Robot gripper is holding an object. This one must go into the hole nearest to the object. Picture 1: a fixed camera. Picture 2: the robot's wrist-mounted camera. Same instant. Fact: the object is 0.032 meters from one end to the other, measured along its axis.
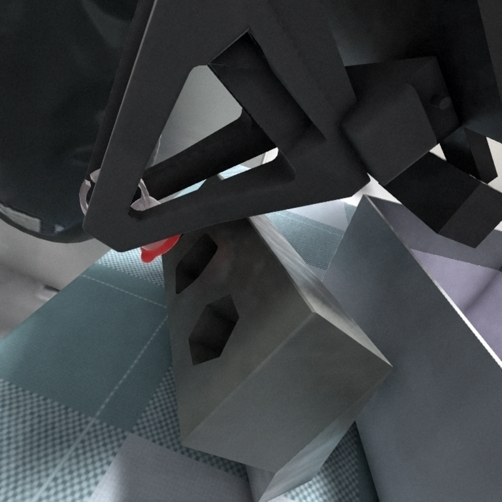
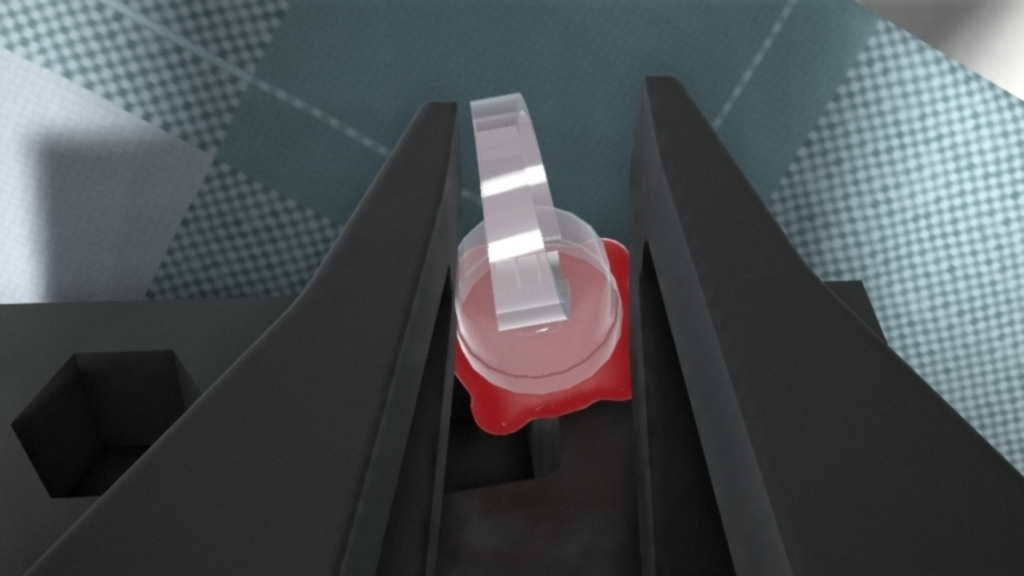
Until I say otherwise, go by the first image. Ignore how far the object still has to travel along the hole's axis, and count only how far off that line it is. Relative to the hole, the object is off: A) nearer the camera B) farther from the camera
B

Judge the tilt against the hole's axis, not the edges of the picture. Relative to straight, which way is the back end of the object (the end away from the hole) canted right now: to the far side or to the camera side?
Camera side

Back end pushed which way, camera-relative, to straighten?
Away from the camera.

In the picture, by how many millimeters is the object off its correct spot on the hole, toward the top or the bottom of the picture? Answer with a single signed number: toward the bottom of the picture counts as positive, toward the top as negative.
-3 mm
